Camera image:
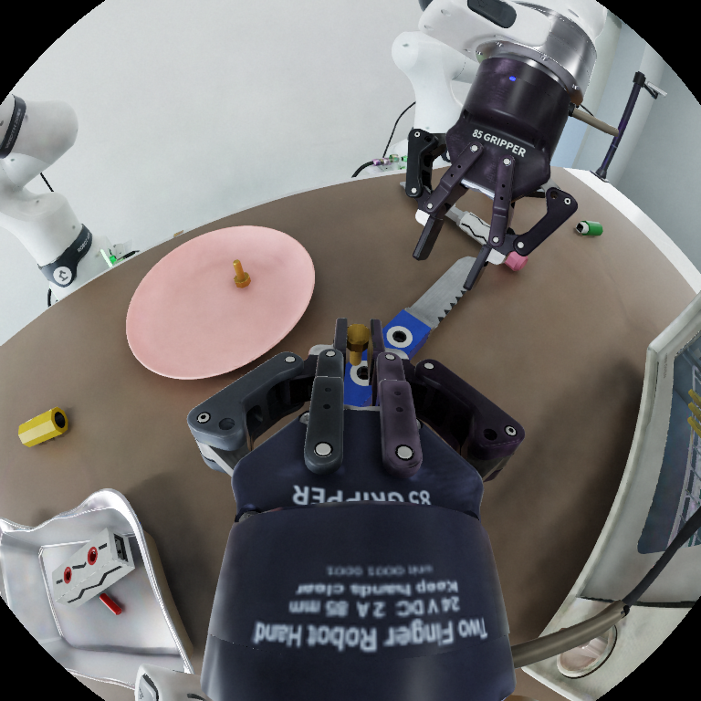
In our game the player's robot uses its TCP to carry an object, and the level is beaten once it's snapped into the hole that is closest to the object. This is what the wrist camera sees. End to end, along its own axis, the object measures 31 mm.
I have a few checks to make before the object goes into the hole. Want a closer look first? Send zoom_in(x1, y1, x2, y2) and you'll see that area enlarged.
zoom_in(300, 300, 400, 400)
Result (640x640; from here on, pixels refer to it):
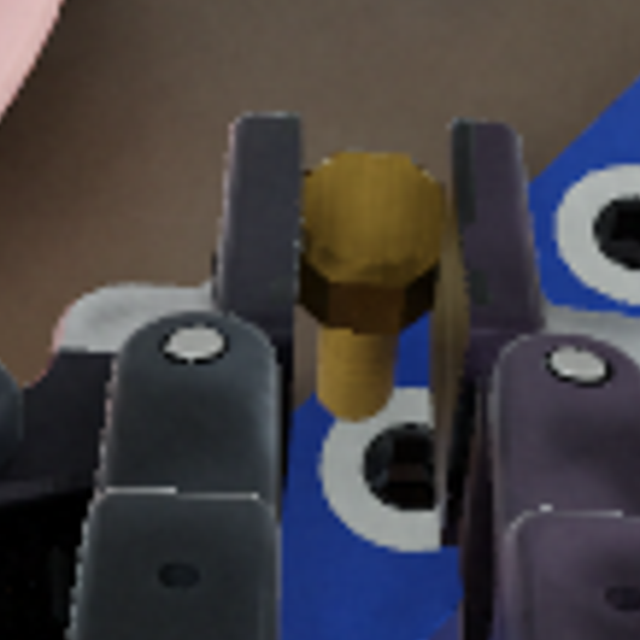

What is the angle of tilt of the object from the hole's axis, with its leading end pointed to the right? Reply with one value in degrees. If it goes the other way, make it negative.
-0.6

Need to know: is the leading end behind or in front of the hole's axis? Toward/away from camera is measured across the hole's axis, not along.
In front

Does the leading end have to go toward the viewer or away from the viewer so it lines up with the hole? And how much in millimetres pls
Away, 3 mm

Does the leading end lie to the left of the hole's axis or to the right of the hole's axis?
Left

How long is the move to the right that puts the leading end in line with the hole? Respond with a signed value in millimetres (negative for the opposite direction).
7

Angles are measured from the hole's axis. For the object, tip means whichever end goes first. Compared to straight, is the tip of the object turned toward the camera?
Yes
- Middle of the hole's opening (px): (411, 467)
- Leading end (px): (353, 398)
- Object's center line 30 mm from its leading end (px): (370, 211)
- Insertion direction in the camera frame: [-0.02, 0.53, 0.85]
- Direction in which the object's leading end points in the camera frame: [-0.04, 0.61, 0.79]
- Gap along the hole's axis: 19 mm
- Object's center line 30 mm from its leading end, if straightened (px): (364, 234)
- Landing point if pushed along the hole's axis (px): (348, 483)
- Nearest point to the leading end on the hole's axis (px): (423, 381)
